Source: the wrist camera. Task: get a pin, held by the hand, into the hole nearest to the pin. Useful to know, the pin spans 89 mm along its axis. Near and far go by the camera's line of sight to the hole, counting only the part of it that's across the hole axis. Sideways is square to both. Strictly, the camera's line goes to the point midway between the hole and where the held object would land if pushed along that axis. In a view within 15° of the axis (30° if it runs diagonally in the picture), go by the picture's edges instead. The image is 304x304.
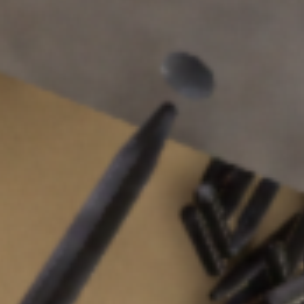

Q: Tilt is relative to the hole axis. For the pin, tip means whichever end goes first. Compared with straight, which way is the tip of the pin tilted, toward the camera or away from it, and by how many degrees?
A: Toward the camera, 10.5°

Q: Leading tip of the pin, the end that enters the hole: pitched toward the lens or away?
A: Toward the lens

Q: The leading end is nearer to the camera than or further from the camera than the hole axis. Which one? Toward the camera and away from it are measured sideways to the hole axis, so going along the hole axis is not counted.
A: further

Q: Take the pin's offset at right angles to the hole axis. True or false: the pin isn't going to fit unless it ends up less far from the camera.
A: True

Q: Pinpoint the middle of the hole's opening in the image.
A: (188, 76)

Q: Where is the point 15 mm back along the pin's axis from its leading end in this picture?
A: (107, 206)

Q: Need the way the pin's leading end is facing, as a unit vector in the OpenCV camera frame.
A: [0.48, -0.67, 0.57]

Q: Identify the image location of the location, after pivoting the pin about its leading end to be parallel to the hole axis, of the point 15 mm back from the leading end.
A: (109, 192)

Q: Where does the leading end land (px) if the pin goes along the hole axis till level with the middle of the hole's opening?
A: (176, 98)

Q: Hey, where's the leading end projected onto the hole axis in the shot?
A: (183, 83)

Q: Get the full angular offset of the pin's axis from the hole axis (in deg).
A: 10.9
